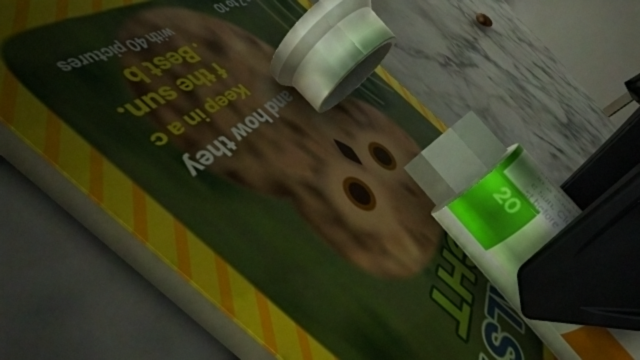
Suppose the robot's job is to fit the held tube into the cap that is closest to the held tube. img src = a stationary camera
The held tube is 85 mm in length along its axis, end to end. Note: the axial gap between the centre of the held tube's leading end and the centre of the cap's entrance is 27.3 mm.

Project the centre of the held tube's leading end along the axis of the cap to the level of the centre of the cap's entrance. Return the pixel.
(368, 65)

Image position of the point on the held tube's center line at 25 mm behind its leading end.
(501, 211)

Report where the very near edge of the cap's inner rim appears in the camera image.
(350, 70)

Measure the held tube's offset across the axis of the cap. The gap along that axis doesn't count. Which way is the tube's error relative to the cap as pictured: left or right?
Right

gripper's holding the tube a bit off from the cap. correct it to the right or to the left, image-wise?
to the left

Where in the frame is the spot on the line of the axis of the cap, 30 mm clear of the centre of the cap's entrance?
(431, 157)

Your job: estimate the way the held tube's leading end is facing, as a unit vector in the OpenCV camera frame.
[-0.64, -0.76, 0.12]

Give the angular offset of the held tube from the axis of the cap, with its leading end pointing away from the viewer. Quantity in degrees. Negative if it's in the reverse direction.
4

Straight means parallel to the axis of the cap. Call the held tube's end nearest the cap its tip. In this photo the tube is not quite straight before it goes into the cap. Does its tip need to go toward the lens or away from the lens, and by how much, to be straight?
Toward the lens, 4°

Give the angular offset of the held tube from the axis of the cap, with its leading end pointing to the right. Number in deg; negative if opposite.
1

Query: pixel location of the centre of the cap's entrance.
(357, 76)

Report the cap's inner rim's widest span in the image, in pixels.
95

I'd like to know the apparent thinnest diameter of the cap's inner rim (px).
16

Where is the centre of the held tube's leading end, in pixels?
(437, 139)

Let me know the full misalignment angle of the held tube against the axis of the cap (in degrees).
4
